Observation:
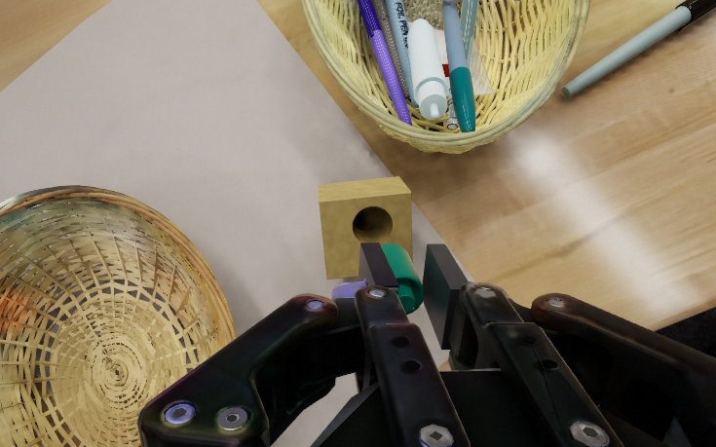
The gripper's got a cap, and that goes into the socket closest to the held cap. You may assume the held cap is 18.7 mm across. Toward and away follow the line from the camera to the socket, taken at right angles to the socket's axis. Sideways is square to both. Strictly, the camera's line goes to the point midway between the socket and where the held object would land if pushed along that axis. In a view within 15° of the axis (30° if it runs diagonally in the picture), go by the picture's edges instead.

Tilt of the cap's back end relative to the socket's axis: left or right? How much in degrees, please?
right, 0.6°
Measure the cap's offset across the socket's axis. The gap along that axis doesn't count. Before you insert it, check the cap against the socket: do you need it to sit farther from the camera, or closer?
Closer
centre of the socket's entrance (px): (372, 226)
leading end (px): (388, 264)
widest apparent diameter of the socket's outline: 41 px
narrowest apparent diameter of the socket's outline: 38 px
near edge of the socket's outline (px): (365, 207)
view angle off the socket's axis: 19.7°
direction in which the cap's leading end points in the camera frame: [-0.04, -0.41, 0.91]
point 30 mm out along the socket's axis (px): (380, 248)
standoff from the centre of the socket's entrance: 34.9 mm
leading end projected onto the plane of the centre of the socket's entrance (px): (377, 236)
